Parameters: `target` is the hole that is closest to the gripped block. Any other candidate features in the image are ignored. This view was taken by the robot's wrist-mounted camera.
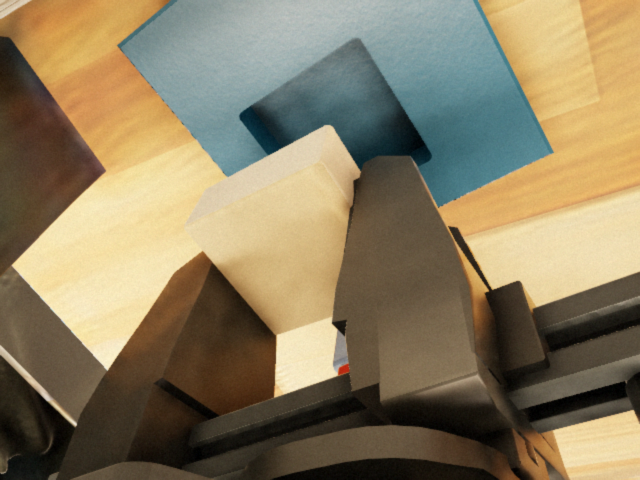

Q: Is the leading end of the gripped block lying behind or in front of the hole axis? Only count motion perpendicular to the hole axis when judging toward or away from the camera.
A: Behind

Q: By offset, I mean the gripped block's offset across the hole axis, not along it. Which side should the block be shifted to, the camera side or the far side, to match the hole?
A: The camera side, 8.1 mm.

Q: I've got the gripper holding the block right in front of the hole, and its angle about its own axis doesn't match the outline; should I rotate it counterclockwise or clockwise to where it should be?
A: Rotate it 3° counterclockwise.

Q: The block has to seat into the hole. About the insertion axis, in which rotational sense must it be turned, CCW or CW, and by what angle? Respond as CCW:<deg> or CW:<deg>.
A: CCW:3

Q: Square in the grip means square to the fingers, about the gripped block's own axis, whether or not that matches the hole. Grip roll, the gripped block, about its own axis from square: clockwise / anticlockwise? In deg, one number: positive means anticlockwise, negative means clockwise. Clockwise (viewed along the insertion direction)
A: -1

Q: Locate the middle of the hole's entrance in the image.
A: x=335, y=136

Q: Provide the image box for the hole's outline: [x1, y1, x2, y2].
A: [236, 34, 434, 219]

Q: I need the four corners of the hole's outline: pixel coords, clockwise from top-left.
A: x=236, y=115, x=357, y=34, x=434, y=158, x=317, y=219

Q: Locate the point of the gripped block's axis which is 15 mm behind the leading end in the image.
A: x=293, y=263

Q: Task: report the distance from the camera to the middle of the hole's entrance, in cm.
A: 12.3 cm

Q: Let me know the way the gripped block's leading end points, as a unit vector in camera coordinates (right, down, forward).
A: [0.12, -0.57, 0.81]

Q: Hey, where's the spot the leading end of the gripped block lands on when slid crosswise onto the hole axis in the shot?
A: x=324, y=184
